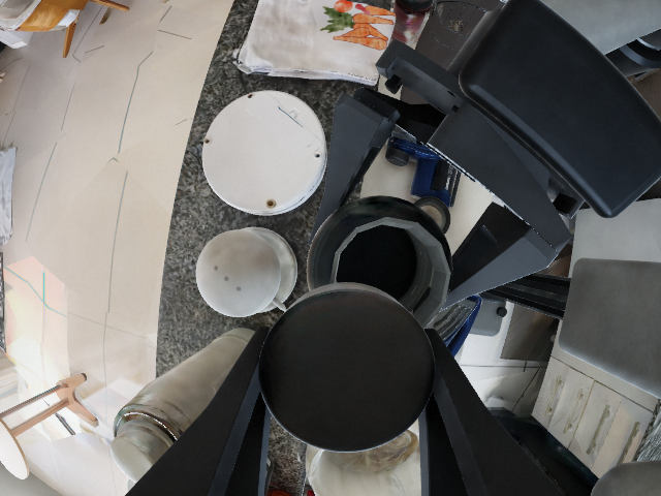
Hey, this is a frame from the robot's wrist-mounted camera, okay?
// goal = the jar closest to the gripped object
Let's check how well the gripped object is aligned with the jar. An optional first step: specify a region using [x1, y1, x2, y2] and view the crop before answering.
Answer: [140, 156, 480, 496]
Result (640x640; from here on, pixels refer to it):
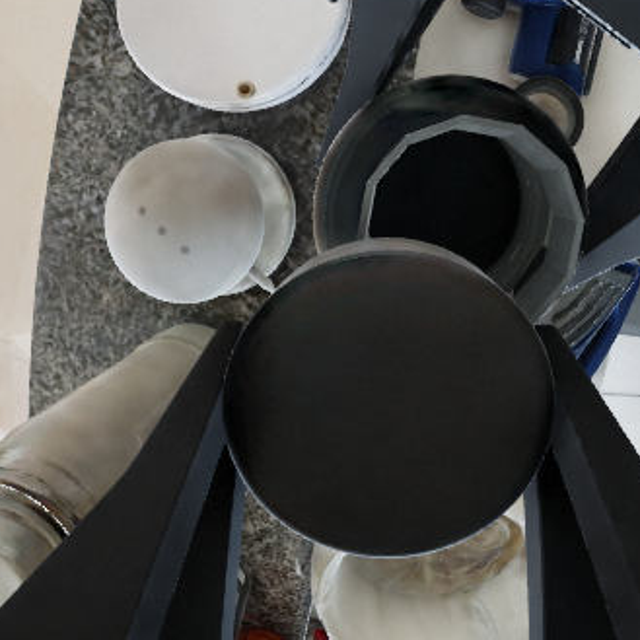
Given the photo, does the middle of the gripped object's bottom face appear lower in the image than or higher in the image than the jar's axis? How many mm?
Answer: Lower, 23 mm
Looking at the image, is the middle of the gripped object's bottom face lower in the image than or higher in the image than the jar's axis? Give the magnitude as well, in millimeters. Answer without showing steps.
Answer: Lower, 23 mm
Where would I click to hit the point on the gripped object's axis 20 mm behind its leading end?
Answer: (391, 422)
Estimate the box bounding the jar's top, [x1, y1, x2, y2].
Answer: [357, 116, 583, 343]
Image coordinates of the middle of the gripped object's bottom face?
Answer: (387, 376)
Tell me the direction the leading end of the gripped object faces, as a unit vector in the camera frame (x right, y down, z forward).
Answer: [0.02, 0.01, 1.00]
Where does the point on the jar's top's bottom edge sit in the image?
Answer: (471, 344)
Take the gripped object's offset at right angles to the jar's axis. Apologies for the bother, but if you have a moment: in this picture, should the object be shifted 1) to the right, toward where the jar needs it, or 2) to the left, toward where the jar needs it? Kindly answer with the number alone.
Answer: 1
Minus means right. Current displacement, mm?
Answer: 15 mm
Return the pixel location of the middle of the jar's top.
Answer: (474, 231)
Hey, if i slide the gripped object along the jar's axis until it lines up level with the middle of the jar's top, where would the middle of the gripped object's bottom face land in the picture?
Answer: (387, 359)
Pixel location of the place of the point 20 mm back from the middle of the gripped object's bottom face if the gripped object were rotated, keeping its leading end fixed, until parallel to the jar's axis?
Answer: (388, 424)
